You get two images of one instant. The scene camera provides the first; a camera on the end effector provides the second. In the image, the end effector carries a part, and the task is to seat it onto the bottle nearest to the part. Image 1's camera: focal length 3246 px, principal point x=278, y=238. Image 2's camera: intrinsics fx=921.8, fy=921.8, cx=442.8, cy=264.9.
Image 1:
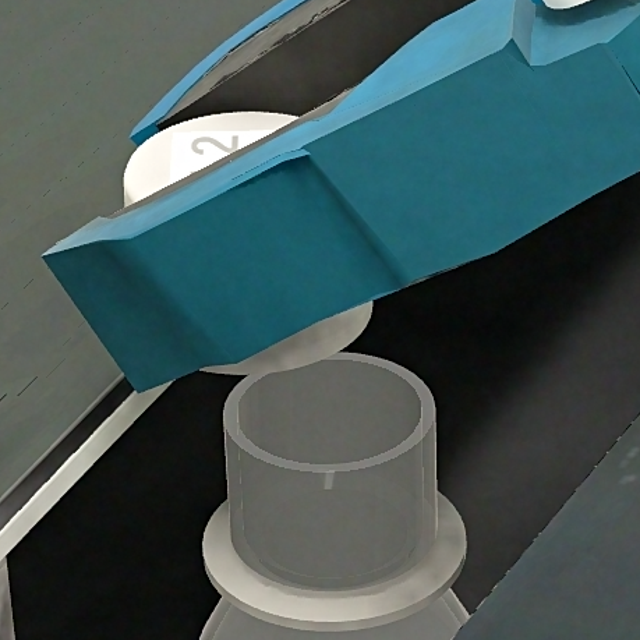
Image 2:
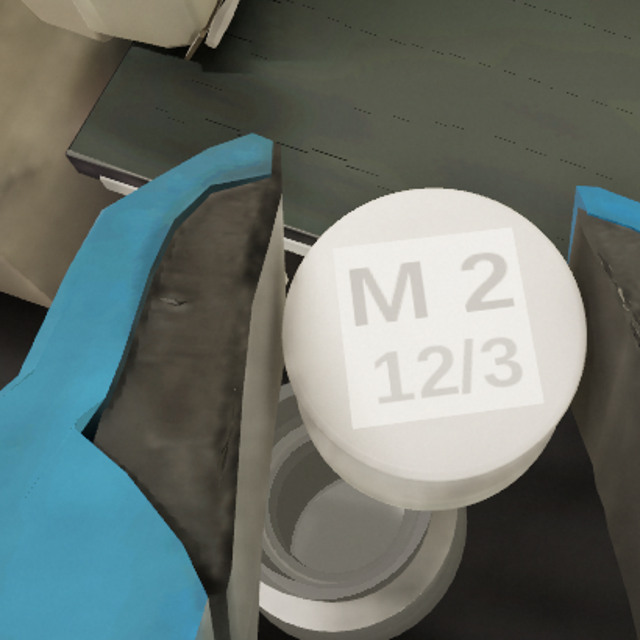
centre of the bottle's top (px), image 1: x=329, y=410
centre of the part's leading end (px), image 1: x=249, y=306
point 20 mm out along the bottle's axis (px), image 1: x=325, y=308
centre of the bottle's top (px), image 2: x=325, y=482
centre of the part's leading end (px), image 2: x=430, y=374
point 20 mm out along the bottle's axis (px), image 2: x=313, y=462
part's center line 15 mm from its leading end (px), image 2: x=433, y=348
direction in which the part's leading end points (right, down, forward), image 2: [-0.04, 0.35, 0.94]
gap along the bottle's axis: 9.1 mm
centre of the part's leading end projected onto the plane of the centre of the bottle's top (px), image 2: x=429, y=387
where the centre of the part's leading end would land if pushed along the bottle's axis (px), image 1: x=252, y=351
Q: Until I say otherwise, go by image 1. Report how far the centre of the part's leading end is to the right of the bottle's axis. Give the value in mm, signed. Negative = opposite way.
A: -12.4
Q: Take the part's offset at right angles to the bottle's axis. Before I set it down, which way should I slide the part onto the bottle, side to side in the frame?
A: Right
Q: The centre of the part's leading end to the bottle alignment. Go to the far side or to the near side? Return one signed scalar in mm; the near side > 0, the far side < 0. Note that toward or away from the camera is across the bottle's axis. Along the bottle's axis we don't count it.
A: +18.8
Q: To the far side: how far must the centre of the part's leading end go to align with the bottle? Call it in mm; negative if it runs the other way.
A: -18.8
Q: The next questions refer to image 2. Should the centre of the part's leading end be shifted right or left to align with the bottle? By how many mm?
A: 16.4 mm left
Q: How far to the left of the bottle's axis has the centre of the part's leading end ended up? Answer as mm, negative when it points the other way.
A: -16.4
